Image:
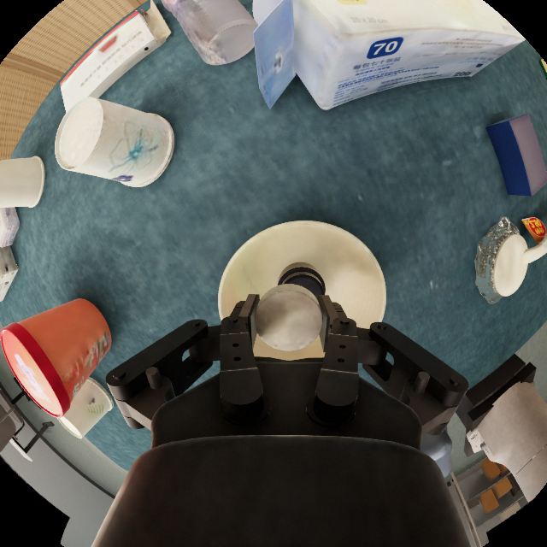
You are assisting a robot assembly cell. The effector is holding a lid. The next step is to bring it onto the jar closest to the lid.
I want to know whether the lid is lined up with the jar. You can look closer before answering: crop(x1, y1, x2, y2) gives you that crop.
crop(250, 250, 360, 360)
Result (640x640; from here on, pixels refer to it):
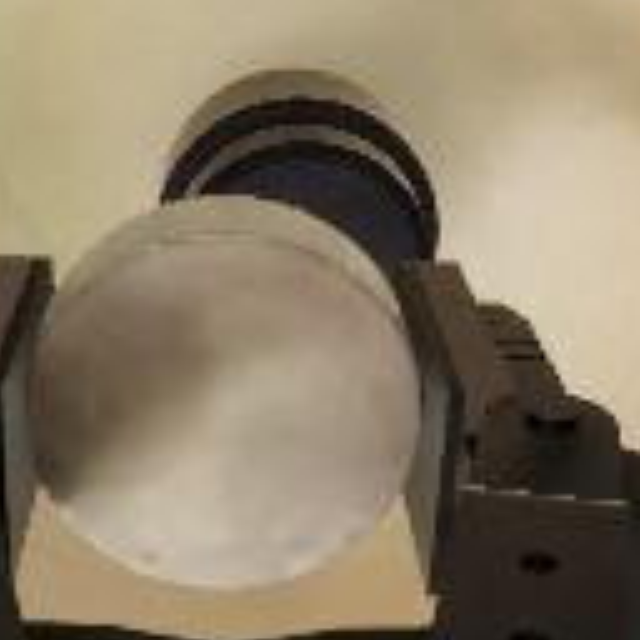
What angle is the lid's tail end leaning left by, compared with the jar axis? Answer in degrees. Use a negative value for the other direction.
0
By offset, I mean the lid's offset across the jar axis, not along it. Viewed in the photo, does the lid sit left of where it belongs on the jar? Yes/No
Yes
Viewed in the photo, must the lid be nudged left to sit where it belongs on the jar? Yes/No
No
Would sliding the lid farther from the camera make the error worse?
No
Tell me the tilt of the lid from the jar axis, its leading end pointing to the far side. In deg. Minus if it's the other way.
+1
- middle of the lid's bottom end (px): (223, 371)
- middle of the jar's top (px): (303, 271)
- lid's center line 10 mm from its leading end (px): (223, 413)
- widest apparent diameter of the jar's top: 259 px
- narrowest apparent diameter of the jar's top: 236 px
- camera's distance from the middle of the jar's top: 18.2 cm
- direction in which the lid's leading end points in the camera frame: [0.06, -0.27, 0.96]
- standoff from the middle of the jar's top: 34.2 mm
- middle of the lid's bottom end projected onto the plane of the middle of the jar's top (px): (222, 254)
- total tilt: 1°
